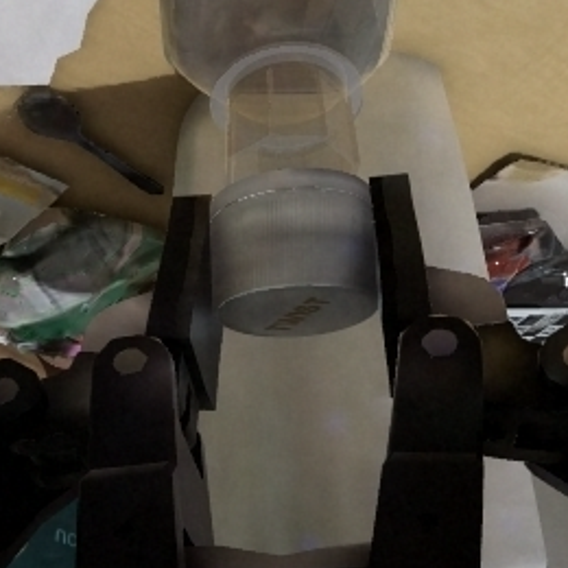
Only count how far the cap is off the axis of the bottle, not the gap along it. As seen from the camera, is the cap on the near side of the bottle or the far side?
far

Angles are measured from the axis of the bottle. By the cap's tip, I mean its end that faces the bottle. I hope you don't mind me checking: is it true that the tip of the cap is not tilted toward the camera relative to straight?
No

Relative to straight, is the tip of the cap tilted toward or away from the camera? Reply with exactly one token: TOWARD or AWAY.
TOWARD

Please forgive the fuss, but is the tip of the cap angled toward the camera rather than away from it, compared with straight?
Yes
